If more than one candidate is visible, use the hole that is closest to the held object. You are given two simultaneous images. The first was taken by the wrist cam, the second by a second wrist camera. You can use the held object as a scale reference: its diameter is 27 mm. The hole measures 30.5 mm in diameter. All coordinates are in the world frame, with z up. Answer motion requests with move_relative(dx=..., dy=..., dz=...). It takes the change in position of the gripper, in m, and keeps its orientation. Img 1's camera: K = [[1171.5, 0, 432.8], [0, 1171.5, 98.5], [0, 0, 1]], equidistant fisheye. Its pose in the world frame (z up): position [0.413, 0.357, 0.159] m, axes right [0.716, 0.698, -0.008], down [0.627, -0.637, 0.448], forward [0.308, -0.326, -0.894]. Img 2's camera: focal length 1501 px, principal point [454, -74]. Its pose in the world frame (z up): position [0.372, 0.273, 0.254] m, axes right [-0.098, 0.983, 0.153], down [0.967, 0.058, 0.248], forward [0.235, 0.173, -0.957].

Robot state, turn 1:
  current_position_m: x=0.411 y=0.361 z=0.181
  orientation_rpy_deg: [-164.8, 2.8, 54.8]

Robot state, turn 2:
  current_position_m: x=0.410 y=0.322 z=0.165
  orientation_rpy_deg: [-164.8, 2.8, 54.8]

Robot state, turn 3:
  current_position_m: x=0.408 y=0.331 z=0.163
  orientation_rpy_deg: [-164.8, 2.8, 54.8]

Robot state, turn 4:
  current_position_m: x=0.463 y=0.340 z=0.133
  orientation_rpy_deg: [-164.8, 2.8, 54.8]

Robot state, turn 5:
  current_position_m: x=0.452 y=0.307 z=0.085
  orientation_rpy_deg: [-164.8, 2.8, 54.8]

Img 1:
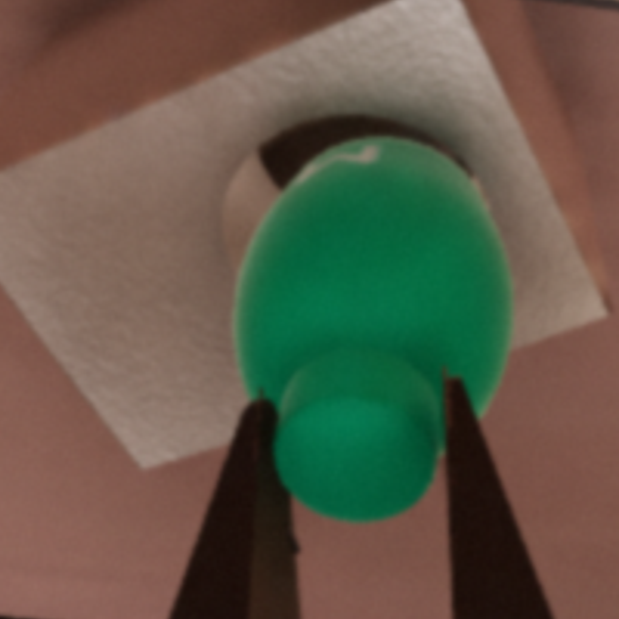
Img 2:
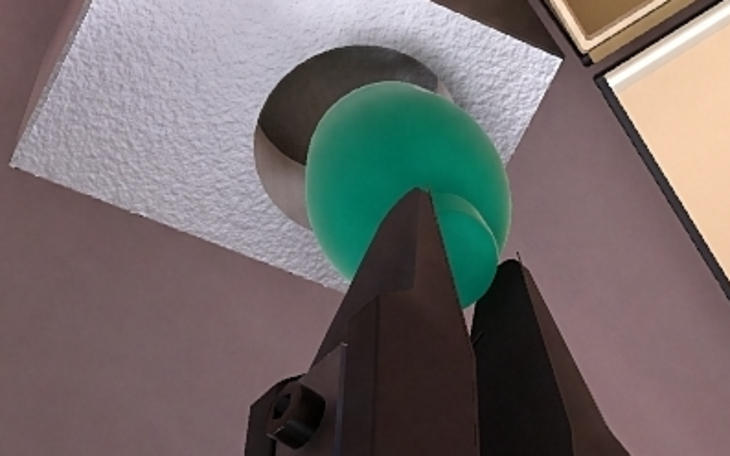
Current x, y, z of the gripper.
x=0.452 y=0.307 z=0.085
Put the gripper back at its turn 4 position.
move_relative(dx=0.011, dy=0.033, dz=0.048)
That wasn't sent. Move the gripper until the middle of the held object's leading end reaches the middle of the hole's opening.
move_relative(dx=-0.001, dy=-0.004, dz=-0.002)
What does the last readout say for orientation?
[-164.8, 2.8, 54.8]
